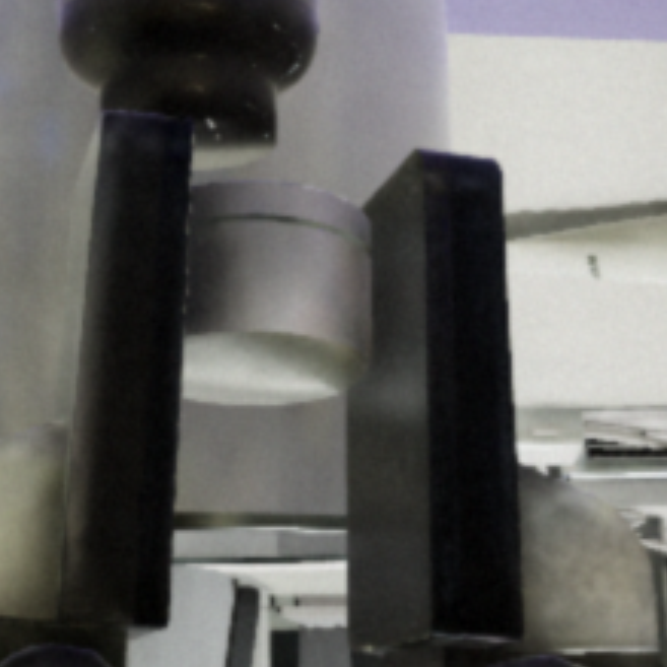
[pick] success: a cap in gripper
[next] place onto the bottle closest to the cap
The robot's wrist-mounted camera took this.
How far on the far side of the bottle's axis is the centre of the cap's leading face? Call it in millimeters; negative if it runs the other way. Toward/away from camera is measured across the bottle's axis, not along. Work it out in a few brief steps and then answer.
Leading end at (252, 228), bottle at (187, 142)
Gap along the axis ≈ 7.1 mm
Pushed straight on, it lands at (251, 154)
Its miss has a component of 11.8 px farther from the camera
Scale that way ≈ 3.61 px/mm
Offset = 11.8 / 3.61 = 3.3 mm
Final answer: +3.3
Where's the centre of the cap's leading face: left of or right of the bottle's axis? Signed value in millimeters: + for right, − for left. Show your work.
Leading end at (252, 228), bottle at (187, 142)
Gap along the axis ≈ 7.1 mm
Pushed straight on, it lands at (251, 154)
Its miss has a component of 64.4 px right
Scale that way ≈ 11.0 px/mm
Offset = 64.4 / 11.0 = 5.9 mm
Final answer: +5.9
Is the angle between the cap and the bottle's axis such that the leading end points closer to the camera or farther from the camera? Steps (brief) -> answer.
If it were straight, the cap would be seen about 74° from end-on
It's seen about 67° from end-on
Its tail end leans 74 - 67 = 7° closer to the camera, so its leading end points farther from the camera
Final answer: Farther
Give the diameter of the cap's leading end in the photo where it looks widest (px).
239
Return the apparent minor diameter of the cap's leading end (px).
95
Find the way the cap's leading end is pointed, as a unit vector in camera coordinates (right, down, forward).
[0.01, -0.89, 0.46]
